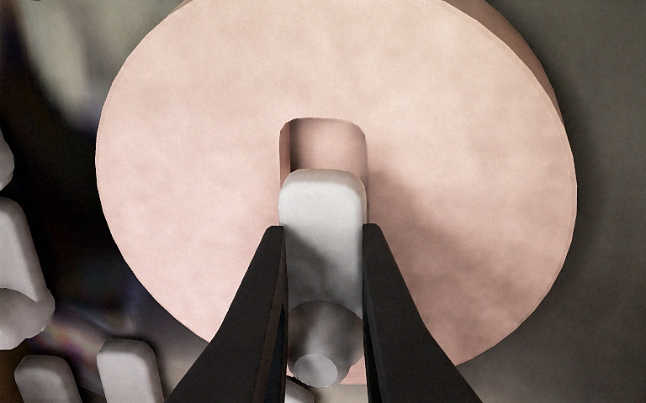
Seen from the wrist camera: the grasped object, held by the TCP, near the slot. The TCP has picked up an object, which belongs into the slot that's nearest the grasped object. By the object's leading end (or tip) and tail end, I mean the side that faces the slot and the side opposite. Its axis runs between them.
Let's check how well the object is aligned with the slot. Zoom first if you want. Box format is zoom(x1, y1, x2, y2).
zoom(150, 3, 550, 403)
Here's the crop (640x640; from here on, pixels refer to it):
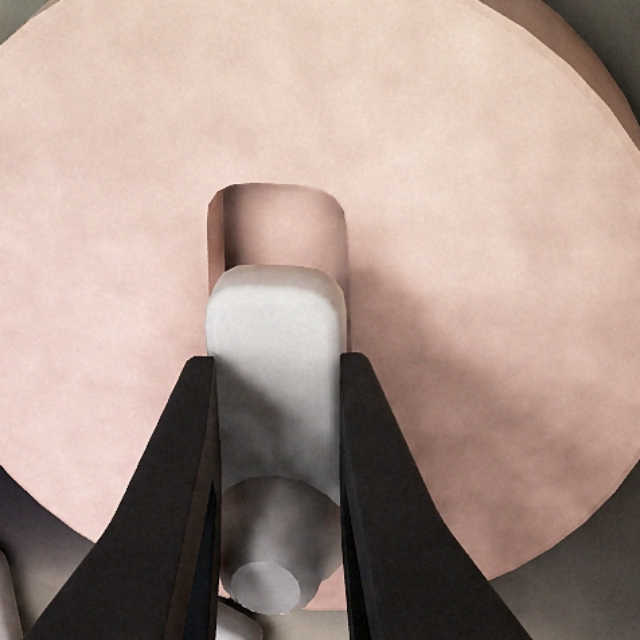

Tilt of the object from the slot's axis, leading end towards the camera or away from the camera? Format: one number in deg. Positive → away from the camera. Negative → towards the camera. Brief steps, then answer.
If it were straight, the object would be seen about 38° from end-on
It's seen about 36° from end-on
Its tail end leans 38 - 36 = 2° towards the camera, so its leading end points away from the camera
=> +2

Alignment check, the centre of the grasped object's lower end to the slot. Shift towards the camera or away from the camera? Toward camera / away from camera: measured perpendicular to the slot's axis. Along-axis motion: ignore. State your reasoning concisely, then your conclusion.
Leading end at (285, 413), slot at (280, 338)
Gap along the axis ≈ 13.9 mm
Pushed straight in, it lands at (299, 355)
Its miss has a component of 11.5 px away from the camera
Scale that way ≈ 5.7 px/mm
Offset = 11.5 / 5.7 = 2.0 mm
=> Towards

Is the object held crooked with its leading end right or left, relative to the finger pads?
Right

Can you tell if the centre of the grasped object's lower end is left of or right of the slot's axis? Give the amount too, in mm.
3.3 mm right

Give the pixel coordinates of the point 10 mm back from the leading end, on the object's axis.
(273, 458)

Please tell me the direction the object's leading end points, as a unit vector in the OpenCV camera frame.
[0.16, -0.50, 0.85]

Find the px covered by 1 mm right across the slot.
7.0

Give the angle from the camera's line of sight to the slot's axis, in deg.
35

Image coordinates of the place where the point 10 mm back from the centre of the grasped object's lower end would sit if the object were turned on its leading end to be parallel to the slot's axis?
(273, 460)

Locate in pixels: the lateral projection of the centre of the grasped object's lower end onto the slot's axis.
(264, 395)
